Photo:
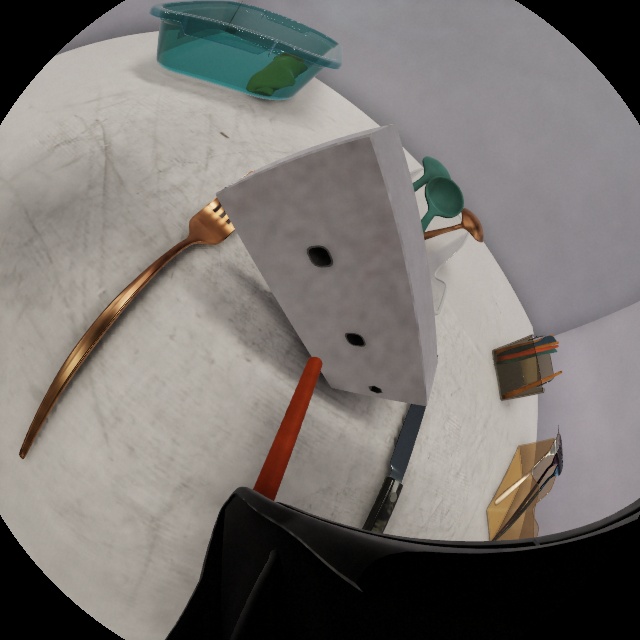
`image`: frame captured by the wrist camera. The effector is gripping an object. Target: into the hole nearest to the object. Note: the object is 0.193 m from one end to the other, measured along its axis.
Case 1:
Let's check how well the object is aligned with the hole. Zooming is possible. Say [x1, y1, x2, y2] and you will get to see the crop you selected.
[210, 240, 430, 460]
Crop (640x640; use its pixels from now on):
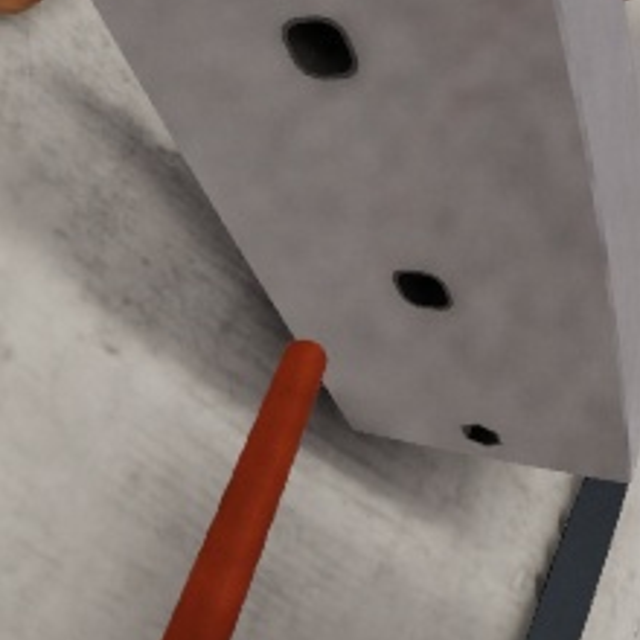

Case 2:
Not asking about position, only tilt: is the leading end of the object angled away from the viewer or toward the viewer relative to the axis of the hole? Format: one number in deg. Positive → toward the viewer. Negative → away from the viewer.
-3

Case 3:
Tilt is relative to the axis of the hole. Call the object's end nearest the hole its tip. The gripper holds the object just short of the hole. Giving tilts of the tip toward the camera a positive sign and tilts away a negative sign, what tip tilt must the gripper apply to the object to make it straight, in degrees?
+3°

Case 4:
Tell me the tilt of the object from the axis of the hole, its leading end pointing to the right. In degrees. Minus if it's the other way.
-7

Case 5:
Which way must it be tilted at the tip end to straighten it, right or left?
right

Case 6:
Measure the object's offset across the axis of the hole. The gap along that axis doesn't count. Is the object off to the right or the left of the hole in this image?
The left

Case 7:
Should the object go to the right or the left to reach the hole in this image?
The right

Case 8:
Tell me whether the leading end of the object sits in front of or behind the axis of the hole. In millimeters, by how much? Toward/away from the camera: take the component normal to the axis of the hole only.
in front, 9 mm

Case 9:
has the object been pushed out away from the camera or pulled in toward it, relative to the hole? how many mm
pulled in toward the camera, 9 mm
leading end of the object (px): (309, 347)
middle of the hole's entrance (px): (422, 290)
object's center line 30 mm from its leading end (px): (220, 579)
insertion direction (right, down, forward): [0.43, -0.71, 0.56]
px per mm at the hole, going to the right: 6.9

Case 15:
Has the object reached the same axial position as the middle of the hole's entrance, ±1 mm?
no
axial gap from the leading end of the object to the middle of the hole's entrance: 21 mm
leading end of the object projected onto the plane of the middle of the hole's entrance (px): (376, 226)
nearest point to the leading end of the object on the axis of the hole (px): (365, 409)
